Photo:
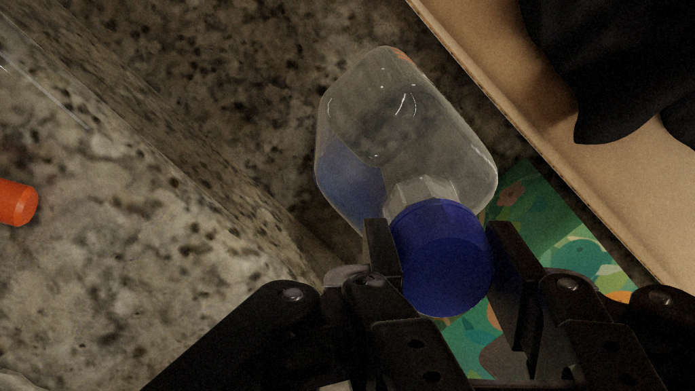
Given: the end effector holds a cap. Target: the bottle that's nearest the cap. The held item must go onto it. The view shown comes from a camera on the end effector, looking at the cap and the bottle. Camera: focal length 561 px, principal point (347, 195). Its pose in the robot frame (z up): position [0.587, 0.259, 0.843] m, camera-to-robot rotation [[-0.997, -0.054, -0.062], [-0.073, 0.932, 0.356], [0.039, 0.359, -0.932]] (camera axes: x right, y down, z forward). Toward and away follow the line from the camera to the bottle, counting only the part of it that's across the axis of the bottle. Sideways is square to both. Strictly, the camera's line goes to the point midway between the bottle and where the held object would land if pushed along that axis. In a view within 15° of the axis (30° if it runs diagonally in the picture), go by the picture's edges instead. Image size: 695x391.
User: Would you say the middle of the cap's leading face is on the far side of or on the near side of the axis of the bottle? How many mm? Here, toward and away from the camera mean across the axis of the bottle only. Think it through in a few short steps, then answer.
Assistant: Leading end at (432, 244), bottle at (428, 231)
Gap along the axis ≈ 2.2 mm
Pushed straight on, it lands at (431, 241)
Its miss has a component of 10.4 px to the far side
Scale that way ≈ 2.86 px/mm
Offset = 10.4 / 2.86 = 3.6 mm
So: Far side, 3.6 mm

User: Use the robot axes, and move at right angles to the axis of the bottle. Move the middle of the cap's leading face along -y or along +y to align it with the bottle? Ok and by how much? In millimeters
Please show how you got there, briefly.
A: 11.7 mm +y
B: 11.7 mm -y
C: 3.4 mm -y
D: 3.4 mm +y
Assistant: Move right ≈ 0.4 mm, along [-0.89, -0.46, 0.00]
Move to the far side ≈ -3.6 mm, along [-0.46, 0.89, 0.00]
y: 0.4 × -0.46 + -3.6 × 0.89 = -3.4 mm
So: C

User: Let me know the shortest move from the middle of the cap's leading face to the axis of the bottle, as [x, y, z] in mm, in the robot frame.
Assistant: [1.3, -3.4, 0.0]
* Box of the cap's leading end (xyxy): [382, 197, 483, 288]
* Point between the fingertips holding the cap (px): (434, 250)
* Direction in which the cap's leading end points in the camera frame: [-0.03, -0.35, 0.94]
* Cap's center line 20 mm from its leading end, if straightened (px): (445, 276)
